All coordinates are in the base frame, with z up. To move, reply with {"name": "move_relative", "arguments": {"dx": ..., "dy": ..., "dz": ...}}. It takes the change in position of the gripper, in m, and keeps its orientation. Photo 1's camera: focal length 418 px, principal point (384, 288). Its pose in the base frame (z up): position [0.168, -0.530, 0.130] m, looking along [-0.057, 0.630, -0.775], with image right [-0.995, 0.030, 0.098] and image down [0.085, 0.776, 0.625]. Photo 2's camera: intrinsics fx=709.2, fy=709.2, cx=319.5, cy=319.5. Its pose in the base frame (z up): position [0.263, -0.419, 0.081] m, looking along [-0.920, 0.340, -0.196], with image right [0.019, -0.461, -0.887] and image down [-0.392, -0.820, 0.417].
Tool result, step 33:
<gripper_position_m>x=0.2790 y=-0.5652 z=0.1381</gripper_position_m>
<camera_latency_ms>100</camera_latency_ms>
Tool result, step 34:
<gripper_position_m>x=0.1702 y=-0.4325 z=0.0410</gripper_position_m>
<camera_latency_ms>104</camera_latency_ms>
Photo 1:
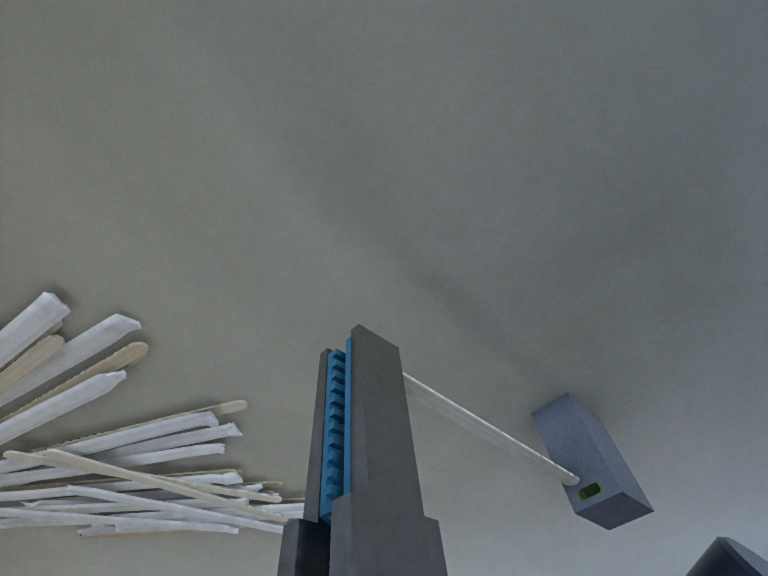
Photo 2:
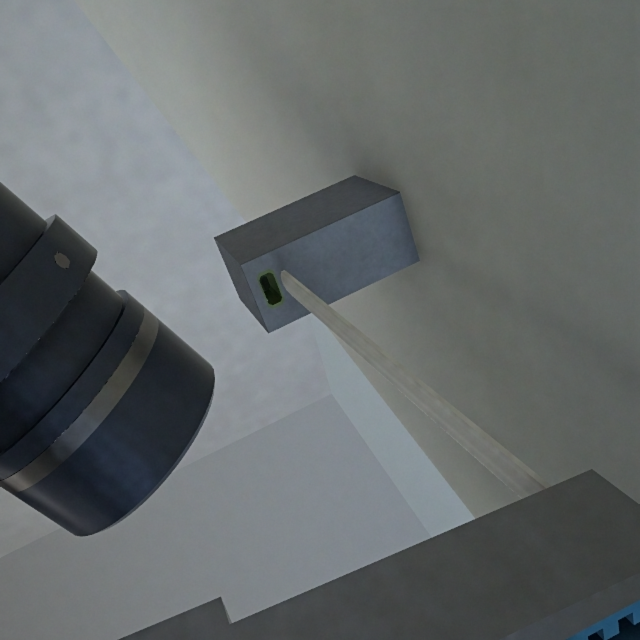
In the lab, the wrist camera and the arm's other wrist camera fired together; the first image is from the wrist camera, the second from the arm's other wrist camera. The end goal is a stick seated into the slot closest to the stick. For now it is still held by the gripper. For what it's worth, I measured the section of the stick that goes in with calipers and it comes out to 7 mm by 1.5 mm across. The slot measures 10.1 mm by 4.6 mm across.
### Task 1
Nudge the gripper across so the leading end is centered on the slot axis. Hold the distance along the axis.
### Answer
{"name": "move_relative", "arguments": {"dx": -0.0022, "dy": -0.0021, "dz": 0.0039}}
